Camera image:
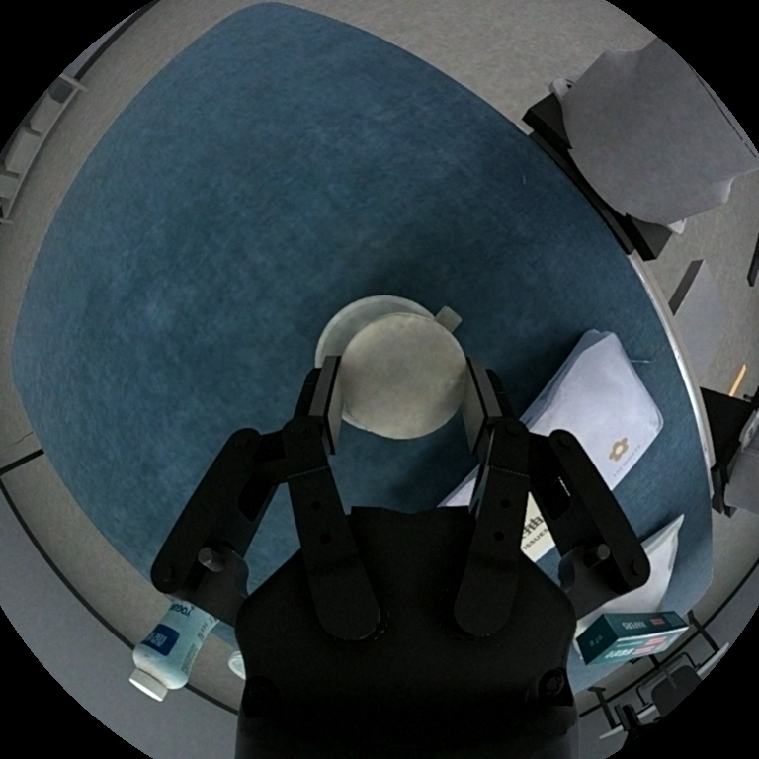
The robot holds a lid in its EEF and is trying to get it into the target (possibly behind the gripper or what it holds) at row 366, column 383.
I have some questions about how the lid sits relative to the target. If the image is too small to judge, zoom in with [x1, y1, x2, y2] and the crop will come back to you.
[250, 170, 520, 440]
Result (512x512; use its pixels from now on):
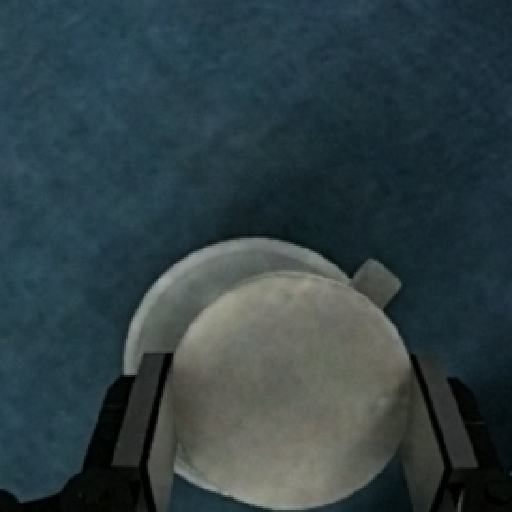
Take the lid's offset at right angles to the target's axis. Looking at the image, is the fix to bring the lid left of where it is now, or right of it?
The fix is to bring it left.
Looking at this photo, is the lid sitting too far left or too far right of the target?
It's sitting too far right.
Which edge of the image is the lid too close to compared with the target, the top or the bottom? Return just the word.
top
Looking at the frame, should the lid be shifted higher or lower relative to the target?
Lower
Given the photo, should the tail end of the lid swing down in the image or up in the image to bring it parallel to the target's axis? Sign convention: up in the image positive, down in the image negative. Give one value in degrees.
7
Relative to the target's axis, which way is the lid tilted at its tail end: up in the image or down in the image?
Down
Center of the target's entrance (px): (253,372)
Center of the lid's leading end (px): (288,377)
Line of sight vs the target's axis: 8 degrees
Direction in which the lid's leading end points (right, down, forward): [0.03, -0.29, 0.96]
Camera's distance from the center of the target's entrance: 15.8 cm
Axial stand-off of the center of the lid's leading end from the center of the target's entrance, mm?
Unclear from nearly end-on: probably 0 to 17 mm. A look from the side would settle it.
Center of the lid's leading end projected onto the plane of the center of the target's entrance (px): (286,369)
